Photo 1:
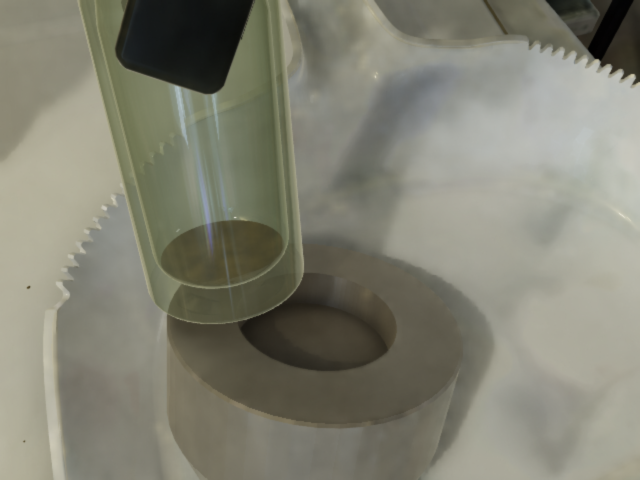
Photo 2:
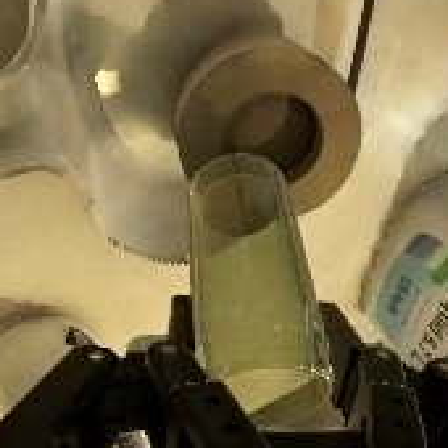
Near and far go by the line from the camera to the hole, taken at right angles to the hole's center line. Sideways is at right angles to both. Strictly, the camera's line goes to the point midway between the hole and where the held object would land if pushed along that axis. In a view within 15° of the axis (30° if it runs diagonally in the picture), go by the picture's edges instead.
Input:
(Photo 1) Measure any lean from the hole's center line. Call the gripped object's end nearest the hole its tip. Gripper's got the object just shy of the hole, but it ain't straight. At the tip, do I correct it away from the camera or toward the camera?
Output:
Toward

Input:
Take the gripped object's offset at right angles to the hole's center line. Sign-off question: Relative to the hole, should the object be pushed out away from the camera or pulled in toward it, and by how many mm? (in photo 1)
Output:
In toward the camera, 8.1 mm

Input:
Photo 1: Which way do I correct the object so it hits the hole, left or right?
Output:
right

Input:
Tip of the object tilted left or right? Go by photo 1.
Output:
Right

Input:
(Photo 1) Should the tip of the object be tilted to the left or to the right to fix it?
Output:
The tip should be tilted to the left.
